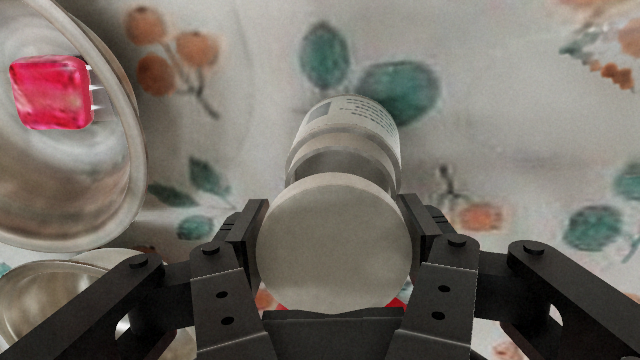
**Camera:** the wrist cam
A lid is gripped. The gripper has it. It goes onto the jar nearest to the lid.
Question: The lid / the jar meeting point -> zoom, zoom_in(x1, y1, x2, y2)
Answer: zoom_in(190, 90, 460, 360)
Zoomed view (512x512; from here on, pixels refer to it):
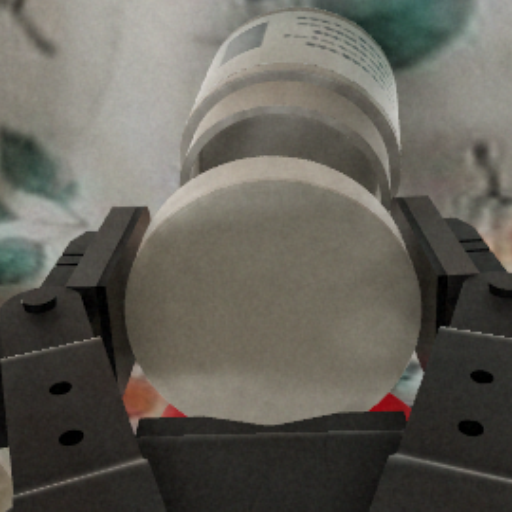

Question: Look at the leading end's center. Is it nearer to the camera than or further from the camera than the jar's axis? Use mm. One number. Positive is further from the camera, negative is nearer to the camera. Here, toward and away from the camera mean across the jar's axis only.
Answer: 6.6

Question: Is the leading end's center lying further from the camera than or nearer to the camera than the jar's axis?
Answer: further

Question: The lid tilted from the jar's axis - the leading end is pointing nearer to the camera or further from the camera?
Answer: further

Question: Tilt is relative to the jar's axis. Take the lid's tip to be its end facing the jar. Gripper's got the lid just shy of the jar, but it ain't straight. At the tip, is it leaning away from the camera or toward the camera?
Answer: Away

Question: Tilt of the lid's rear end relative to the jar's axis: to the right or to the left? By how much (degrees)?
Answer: 4° right

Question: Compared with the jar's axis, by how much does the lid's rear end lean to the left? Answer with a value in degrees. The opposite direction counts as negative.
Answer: -4

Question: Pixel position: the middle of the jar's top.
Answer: (282, 200)

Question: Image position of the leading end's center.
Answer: (272, 286)

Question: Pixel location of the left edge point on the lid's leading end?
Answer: (136, 267)

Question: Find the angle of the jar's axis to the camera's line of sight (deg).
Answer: 34

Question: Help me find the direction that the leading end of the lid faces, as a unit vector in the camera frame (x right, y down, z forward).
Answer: [0.03, -0.33, 0.94]

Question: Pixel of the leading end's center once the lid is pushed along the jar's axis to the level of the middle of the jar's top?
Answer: (281, 226)

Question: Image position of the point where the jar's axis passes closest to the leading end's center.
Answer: (273, 257)
